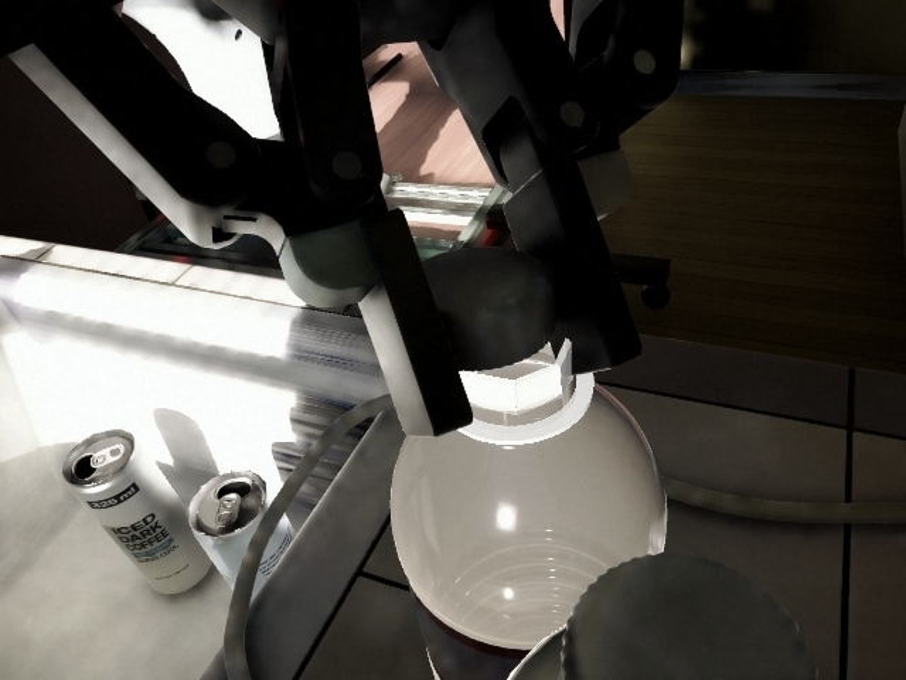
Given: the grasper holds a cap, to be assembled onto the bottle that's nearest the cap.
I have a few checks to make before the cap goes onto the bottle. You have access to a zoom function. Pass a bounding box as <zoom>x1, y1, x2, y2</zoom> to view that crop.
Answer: <zoom>340, 190, 630, 480</zoom>
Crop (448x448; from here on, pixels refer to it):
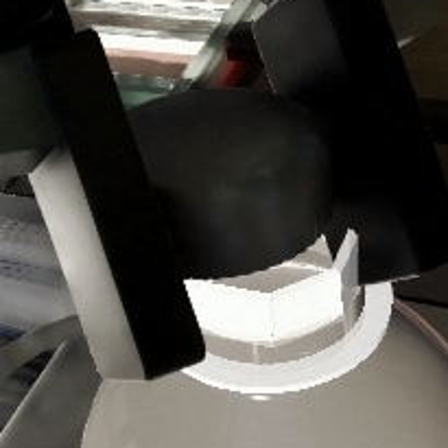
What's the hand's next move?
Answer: Swing the cap's top 7.0° towards the camera, pivoting on its bottom. Move the cap 5.8 mm right and 2.5 mm towards the camera. Then slide it straight on.
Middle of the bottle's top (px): [262, 234]
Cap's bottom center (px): [214, 214]
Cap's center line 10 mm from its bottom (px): [207, 144]
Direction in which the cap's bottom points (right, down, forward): [0.10, 0.85, 0.52]
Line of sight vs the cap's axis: 59.0°
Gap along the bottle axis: 2.0 mm
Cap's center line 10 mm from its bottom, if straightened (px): [205, 150]
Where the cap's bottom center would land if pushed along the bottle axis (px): [215, 227]
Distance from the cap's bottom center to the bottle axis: 6.3 mm
